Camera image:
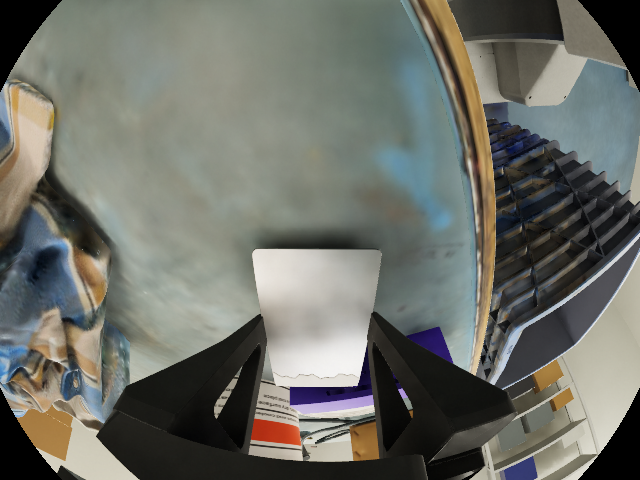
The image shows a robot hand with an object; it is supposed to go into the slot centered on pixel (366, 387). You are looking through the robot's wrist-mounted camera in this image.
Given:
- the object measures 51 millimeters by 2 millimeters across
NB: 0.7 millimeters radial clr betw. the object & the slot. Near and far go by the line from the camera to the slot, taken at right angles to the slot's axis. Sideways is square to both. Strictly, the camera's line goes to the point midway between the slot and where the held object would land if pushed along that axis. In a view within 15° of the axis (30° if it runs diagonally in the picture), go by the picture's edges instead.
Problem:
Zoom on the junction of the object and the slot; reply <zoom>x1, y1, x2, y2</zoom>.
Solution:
<zoom>110, 100, 490, 480</zoom>
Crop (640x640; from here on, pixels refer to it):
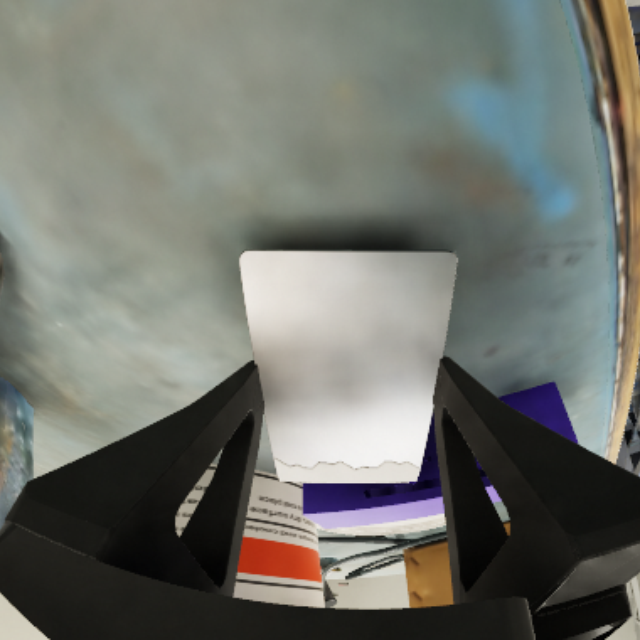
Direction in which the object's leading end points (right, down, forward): [-0.01, 0.92, 0.40]
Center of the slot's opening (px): [432, 483]
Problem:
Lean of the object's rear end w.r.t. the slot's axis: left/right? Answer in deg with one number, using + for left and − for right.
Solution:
-18
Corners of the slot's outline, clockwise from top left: [363, 490], [500, 463], [502, 472], [364, 498]
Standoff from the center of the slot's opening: 10 mm
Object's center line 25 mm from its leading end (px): [348, 442]
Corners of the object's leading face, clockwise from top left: [279, 477], [416, 477], [416, 482], [279, 481]
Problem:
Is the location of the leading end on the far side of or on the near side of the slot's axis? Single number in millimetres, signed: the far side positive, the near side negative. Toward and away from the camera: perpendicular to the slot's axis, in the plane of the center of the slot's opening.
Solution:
14
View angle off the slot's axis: 17°
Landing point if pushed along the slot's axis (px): [354, 488]
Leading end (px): [348, 481]
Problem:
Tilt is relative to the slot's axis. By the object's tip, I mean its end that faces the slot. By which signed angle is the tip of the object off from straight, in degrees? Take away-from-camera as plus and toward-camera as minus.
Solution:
-8°
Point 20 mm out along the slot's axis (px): [428, 467]
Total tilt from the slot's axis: 20°
